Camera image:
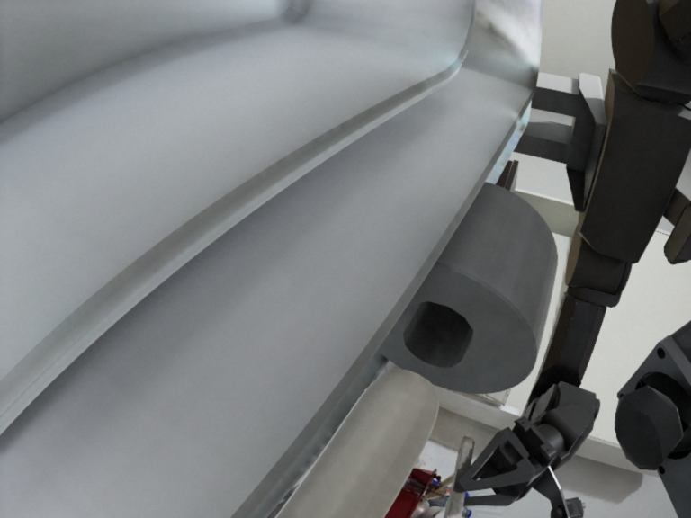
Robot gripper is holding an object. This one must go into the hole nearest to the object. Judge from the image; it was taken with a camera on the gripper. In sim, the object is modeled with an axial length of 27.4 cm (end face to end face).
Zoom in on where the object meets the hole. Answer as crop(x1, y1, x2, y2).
crop(290, 238, 570, 518)
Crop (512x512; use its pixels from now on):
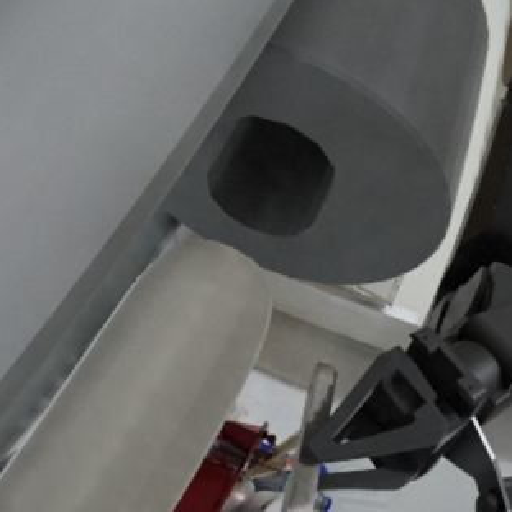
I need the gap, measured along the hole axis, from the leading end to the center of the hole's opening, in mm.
14.7
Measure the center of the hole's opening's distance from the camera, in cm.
8.9 cm
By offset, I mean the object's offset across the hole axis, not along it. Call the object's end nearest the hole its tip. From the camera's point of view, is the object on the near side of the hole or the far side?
The near side.
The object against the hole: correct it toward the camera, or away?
away
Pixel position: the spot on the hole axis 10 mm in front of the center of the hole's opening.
(234, 243)
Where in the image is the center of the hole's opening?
(266, 183)
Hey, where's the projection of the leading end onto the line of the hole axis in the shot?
(218, 273)
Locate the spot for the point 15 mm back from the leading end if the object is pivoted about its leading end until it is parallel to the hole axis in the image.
(166, 375)
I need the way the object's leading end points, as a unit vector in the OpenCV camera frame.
[0.53, -0.66, 0.54]
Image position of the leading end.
(227, 267)
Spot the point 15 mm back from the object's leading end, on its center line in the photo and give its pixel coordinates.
(164, 376)
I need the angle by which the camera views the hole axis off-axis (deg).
58
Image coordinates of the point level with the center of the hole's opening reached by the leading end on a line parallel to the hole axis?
(275, 175)
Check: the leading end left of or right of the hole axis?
Right
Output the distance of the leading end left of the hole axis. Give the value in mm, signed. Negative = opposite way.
-0.6
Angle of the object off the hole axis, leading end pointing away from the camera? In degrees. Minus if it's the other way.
-3
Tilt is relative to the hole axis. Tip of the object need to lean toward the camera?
No
